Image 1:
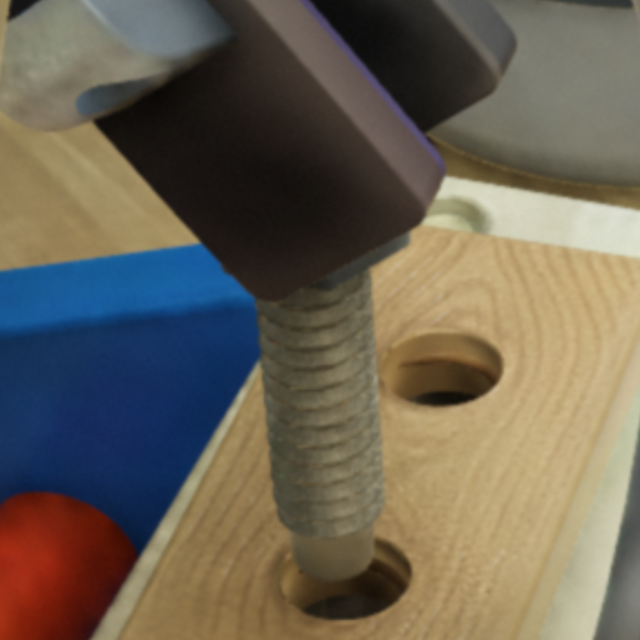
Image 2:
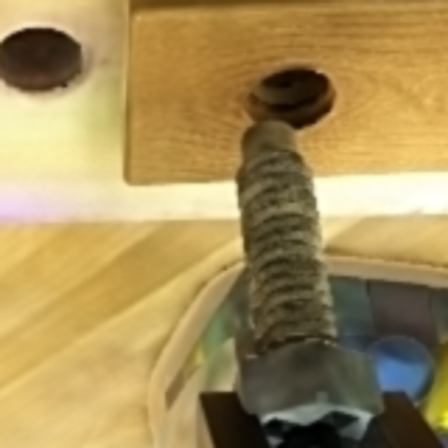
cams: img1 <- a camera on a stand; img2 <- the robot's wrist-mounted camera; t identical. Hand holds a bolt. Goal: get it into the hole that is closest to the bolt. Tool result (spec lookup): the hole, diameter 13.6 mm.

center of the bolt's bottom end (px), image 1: [334, 557]
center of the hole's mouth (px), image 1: [344, 575]
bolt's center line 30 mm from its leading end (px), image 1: [315, 327]
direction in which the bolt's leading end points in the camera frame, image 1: [0.00, 0.71, 0.70]
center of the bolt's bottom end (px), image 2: [268, 136]
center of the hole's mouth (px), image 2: [290, 101]
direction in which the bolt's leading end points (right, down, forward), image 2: [-0.01, -0.87, 0.49]
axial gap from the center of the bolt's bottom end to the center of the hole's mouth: 0.6 cm
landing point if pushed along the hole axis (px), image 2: [263, 105]
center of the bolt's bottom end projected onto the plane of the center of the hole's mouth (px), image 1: [337, 601]

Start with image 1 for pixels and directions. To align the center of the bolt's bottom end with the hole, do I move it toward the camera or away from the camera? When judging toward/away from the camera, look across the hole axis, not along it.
away

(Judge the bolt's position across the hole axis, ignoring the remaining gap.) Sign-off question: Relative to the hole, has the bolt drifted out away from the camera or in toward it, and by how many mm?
In toward the camera, 4 mm

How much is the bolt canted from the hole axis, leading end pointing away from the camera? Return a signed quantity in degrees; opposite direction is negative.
0.7

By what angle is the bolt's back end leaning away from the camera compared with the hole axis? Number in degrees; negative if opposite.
-0.7
